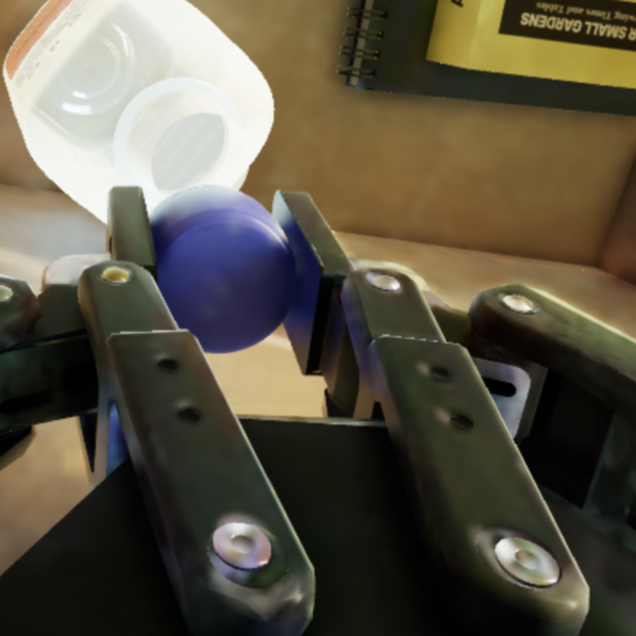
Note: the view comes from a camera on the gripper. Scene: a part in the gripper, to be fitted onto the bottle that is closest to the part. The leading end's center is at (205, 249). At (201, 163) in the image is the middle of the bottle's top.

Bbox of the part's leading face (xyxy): [136, 182, 273, 313]
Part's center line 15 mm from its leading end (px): (216, 273)
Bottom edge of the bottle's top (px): (199, 212)
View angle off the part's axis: 19.9 deg
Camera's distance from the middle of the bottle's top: 18.1 cm
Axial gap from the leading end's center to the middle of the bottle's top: 15 mm
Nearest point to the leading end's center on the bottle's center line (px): (221, 180)
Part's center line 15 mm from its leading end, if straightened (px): (227, 276)
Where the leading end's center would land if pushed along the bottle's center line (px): (186, 226)
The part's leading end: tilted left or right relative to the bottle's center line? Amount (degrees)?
8.5 deg right
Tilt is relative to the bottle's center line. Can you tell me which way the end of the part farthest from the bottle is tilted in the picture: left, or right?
Left
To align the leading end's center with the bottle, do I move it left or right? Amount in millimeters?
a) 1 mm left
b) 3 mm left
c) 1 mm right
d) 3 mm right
d
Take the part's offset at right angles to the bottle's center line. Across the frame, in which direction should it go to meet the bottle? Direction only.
right
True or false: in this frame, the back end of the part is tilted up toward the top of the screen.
True
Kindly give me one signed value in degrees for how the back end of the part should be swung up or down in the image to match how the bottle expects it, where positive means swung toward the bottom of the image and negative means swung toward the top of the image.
+2.5°
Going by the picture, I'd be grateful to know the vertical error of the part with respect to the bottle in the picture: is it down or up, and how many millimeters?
Down, 15 mm
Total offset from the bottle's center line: 15 mm
